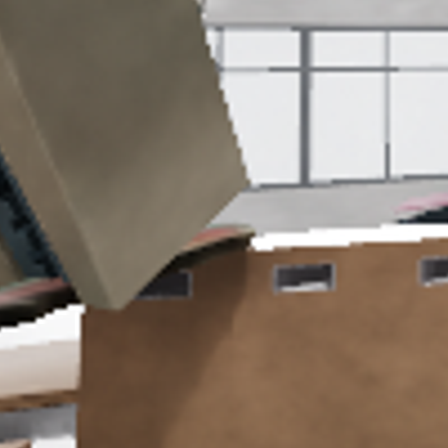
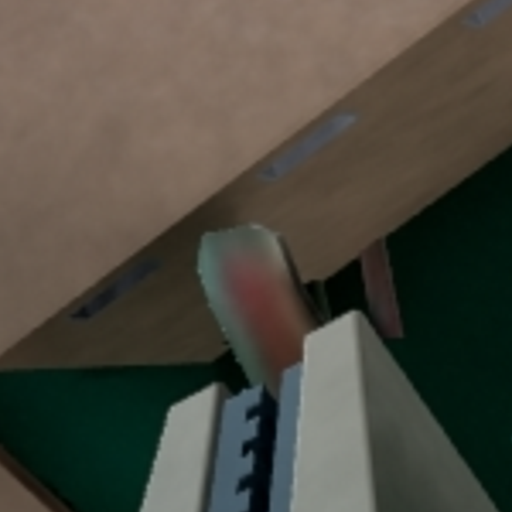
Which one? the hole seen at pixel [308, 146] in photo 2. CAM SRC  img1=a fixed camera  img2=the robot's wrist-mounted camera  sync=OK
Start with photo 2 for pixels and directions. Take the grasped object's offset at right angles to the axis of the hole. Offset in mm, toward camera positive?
3 mm
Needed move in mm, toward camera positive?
-3 mm
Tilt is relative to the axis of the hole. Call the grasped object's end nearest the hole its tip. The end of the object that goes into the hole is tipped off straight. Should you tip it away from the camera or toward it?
away
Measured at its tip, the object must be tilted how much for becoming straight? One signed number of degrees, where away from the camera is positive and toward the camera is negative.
+8.1°
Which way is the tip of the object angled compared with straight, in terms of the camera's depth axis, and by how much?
Toward the camera, 8.1°
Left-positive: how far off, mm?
8 mm
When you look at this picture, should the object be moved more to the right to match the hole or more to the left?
right
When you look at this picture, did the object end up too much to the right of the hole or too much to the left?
left
